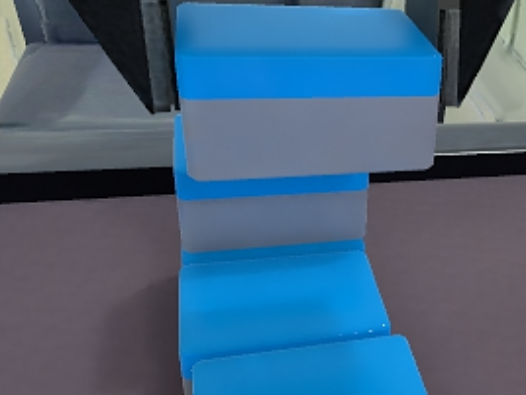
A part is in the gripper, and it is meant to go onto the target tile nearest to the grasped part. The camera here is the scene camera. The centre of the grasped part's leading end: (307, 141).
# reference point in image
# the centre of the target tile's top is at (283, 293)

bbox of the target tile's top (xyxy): [178, 246, 393, 353]

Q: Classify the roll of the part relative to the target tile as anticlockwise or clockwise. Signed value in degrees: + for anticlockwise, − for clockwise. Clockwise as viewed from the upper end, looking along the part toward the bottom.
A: 0.0

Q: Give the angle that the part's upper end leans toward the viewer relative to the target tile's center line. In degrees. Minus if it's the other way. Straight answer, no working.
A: -1.9

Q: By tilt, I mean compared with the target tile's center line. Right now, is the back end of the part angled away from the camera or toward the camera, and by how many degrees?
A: Away from the camera, 1.9 degrees
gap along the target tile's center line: 46.2 mm
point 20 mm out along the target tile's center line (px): (282, 231)
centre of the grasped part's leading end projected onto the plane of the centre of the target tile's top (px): (307, 297)

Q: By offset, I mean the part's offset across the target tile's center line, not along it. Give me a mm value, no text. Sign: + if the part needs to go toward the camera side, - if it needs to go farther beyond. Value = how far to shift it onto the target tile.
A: -1.8

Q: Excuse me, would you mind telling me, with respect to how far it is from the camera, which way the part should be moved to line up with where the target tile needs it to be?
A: Farther from the camera
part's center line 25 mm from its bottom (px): (306, 34)

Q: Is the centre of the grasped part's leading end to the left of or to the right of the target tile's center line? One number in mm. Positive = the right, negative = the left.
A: 6.2

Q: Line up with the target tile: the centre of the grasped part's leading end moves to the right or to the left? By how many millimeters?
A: left, 6.2 mm
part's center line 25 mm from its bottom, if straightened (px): (308, 36)
